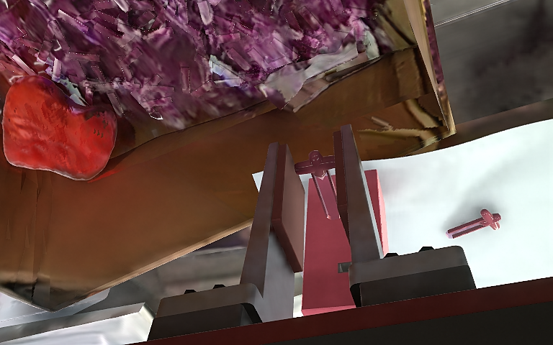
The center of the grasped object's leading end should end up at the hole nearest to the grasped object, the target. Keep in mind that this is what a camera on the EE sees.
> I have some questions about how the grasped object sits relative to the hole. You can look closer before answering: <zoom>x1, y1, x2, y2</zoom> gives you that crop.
<zoom>230, 120, 420, 310</zoom>
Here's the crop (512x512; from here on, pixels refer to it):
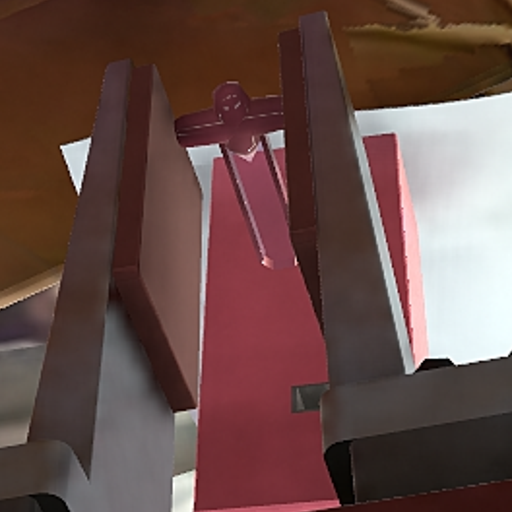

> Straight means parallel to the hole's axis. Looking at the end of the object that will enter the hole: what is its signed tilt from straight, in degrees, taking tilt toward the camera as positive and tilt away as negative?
9°

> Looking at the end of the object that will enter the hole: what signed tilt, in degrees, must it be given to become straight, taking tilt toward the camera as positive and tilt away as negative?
-9°

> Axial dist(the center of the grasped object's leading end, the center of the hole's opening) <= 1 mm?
No
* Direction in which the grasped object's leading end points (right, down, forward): [0.31, 0.80, 0.52]
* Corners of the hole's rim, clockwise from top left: [297, 387], [349, 382], [350, 404], [297, 410]
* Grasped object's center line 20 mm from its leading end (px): [248, 153]

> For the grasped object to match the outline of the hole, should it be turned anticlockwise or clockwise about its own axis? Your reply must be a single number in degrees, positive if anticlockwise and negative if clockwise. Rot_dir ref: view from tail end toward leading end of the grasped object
-1
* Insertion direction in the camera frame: [0.29, 0.71, 0.65]
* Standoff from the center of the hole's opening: 34.6 mm
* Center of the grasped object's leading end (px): [284, 263]
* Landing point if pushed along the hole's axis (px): [330, 403]
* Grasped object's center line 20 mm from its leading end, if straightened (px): [252, 167]

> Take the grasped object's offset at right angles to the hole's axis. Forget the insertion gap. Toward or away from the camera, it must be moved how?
Away from the camera

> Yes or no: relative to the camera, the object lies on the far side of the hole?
No

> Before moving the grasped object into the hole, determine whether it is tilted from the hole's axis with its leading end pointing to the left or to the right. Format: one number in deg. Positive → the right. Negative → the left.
0

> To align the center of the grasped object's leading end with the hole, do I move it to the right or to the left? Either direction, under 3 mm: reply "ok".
ok

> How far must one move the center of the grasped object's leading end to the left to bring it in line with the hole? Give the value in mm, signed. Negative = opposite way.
0.7
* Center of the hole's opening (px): [323, 396]
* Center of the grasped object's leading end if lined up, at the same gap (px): [277, 256]
